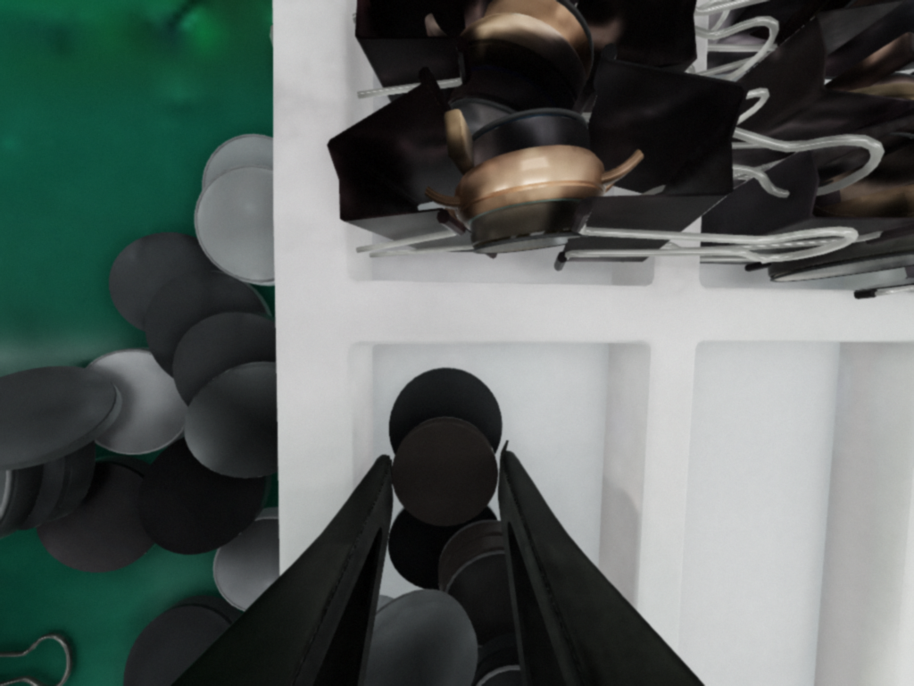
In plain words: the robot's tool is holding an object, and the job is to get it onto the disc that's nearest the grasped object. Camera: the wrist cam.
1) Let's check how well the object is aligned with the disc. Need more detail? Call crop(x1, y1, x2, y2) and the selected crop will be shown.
crop(260, 290, 530, 560)
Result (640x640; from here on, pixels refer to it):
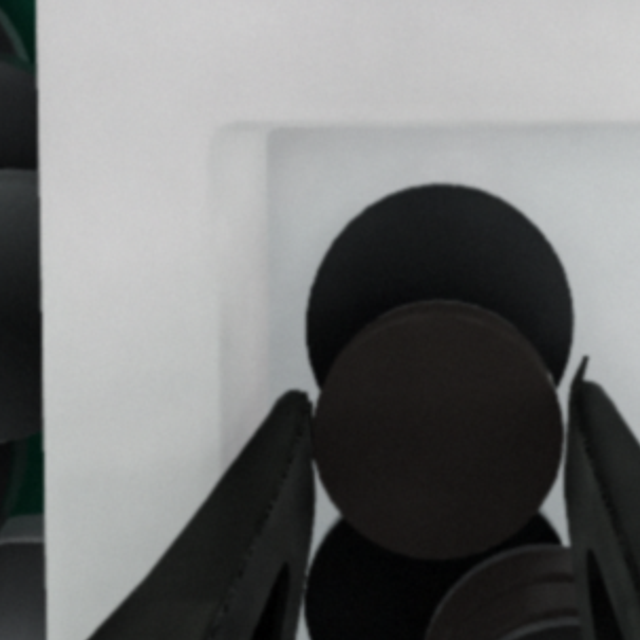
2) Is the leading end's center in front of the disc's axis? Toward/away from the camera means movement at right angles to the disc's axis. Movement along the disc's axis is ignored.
no
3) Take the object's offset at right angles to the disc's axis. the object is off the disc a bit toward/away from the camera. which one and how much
away, 12.1 mm
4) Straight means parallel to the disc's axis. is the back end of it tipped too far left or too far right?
left
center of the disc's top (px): (443, 325)
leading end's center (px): (439, 414)
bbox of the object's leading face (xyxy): [324, 300, 554, 526]
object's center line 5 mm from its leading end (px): (438, 431)
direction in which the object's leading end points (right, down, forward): [-0.01, -0.05, 1.00]
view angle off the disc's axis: 19 deg
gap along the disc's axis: 2.3 mm
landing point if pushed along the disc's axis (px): (438, 407)
